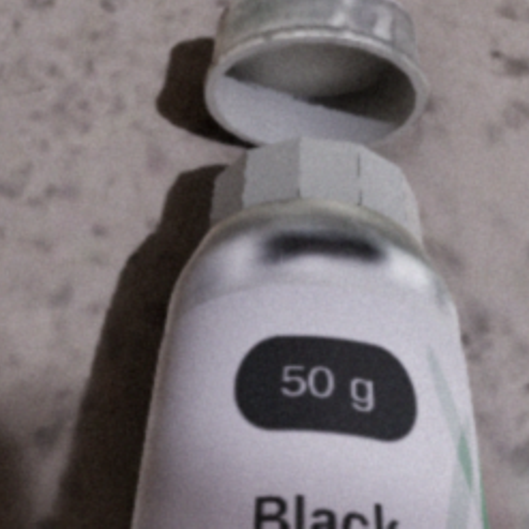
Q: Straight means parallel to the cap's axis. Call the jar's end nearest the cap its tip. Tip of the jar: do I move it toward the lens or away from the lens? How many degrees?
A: Toward the lens, 12°

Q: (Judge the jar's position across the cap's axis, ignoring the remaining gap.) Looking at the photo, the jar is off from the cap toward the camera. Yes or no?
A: No

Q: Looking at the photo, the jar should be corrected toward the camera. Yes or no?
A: Yes

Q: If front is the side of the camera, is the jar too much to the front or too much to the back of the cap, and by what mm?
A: Too much to the back, 5.1 mm.
